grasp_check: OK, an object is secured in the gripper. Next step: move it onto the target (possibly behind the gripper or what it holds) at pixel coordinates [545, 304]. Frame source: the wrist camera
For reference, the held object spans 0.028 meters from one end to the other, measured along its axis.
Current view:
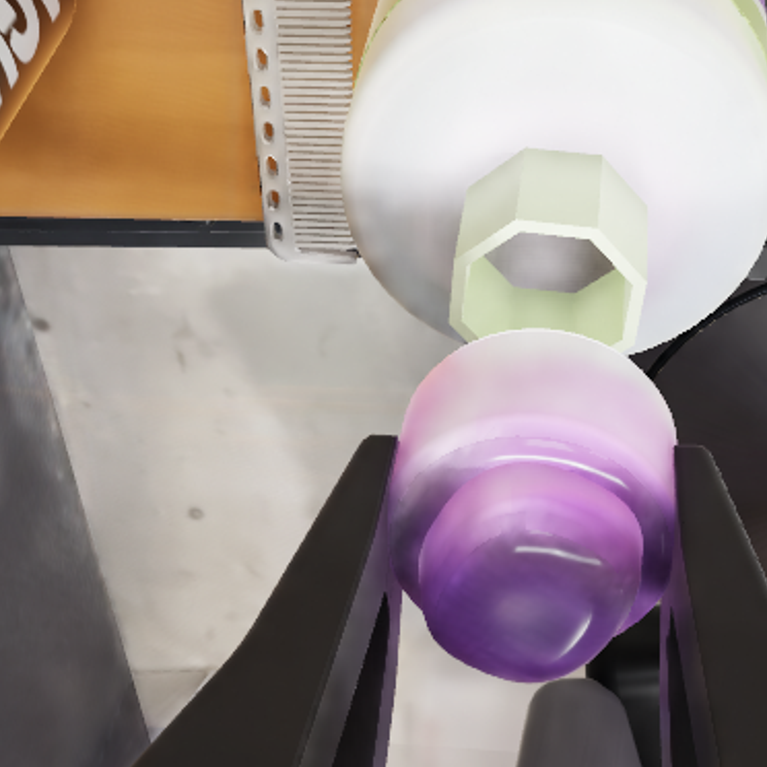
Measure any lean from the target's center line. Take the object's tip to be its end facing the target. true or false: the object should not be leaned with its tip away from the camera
true
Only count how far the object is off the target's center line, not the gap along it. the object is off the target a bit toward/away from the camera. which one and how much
away, 2.6 mm
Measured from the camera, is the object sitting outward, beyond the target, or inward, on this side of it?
Outward
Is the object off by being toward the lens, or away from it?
Away from the lens, 2.6 mm.
